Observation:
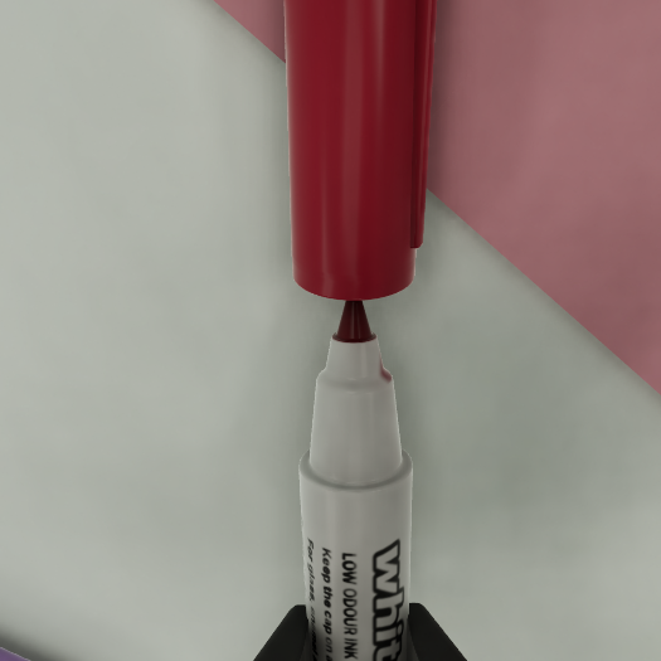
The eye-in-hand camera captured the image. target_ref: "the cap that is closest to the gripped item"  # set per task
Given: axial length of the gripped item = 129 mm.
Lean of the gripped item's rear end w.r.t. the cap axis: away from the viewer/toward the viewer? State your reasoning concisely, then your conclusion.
Leading end at [353, 290]
50 mm back along its center line: [357, 600]
If it were straight, that would be at [353, 558]
The difference has a component of 45.6 px toward the viewer
At about 4.81 px/mm, that's 45.6 / 4.81 = 9.5 mm
Its rear end leans asin(9.5 / 50) = 11° that way, so its leading end points away from the viewer
So: toward
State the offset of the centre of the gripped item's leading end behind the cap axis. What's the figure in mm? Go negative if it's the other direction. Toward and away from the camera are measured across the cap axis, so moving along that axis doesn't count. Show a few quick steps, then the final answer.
Leading end at [353, 290], cap at [353, 274]
Gap along the axis ≈ 2.2 mm
Pushed straight in, it lands at [353, 274]
Its miss has a component of 0.1 px toward the viewer
Scale that way ≈ 3.17 px/mm
Offset = 0.1 / 3.17 = 0.0 mm
So: 0.0
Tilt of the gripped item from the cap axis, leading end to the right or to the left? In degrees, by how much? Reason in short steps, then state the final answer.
Leading end at [353, 290]
50 mm back along its center line: [357, 600]
If it were straight, that would be at [353, 558]
The difference has a component of 3.5 px to the right
At about 6.08 px/mm, that's 3.5 / 6.08 = 0.6 mm
Its rear end leans asin(0.6 / 50) = 1° that way, so its leading end points to the left
So: left, 1°
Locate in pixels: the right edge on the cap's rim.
[407, 274]
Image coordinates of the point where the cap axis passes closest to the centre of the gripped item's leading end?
[353, 290]
